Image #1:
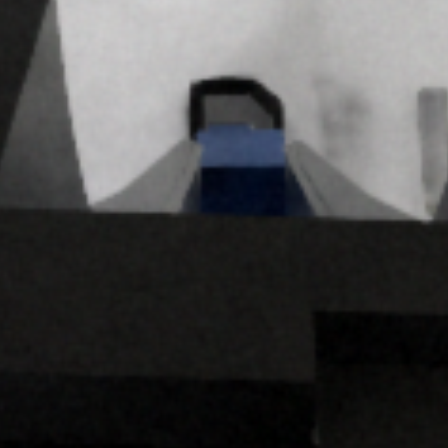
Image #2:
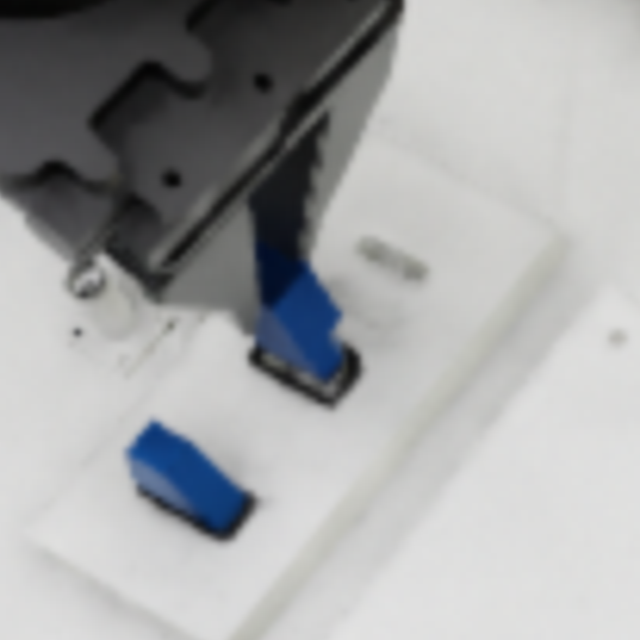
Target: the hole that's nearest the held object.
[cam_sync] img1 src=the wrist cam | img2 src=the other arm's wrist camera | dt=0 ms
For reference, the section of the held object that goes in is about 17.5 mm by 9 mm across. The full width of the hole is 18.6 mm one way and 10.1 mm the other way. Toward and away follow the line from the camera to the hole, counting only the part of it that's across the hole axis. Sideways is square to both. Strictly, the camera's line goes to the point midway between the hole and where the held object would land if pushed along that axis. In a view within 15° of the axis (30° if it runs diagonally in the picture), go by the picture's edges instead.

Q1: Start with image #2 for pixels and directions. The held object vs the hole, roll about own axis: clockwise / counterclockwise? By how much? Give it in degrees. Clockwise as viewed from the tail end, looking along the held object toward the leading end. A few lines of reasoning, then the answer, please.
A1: Across its leading end, its midline runs from (295, 367) to (322, 335)
Matched to the hole, that would run from (295, 367) to (322, 334)
So it's rolled about 1° clockwise
Answer: 1° clockwise

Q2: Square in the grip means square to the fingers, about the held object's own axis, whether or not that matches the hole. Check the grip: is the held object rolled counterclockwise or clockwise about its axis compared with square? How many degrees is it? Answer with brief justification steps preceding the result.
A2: Across its leading end, its midline runs from (295, 367) to (322, 335)
Square in the fingers, that would run from (294, 367) to (323, 335)
So it's rolled about 2° counterclockwise
Answer: 2° counterclockwise

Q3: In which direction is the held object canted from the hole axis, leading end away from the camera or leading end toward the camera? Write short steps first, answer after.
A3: If it were straight, the held object would be seen about 40° from end-on
It's seen about 45° from end-on
Its tail end leans 45 - 40 = 5° away from the camera, so its leading end points toward the camera
Answer: toward

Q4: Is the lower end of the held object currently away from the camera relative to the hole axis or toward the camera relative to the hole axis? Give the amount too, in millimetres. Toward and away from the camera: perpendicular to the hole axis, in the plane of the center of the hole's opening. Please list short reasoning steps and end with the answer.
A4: Image #2: leading end at (309, 351), hole at (308, 359)
Image #1: leading end at (241, 191), hole at (239, 163)
Let g be the gap along the axis, d the offset away from image #2's camera, and s the offset to the right in image #2
s ≈ 0.9 mm
In image #2 it looks 1.4 mm out along the axis: 0.65 g + 0.76 d = 1.4
In image #1 it looks 3.3 mm out along the axis: 0.36 g - 0.81 d + 0.46 s = 3.3
Solving: g = 4.2 mm, d = -1.7 mm
Answer: 1.7 mm toward

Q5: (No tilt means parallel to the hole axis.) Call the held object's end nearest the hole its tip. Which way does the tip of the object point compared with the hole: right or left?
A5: Right

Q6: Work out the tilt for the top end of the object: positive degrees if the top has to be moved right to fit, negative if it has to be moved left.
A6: +3°
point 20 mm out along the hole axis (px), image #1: (244, 230)
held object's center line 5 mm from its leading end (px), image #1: (241, 203)
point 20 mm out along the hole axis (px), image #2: (271, 295)
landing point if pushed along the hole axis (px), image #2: (316, 364)
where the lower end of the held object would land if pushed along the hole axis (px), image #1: (240, 178)
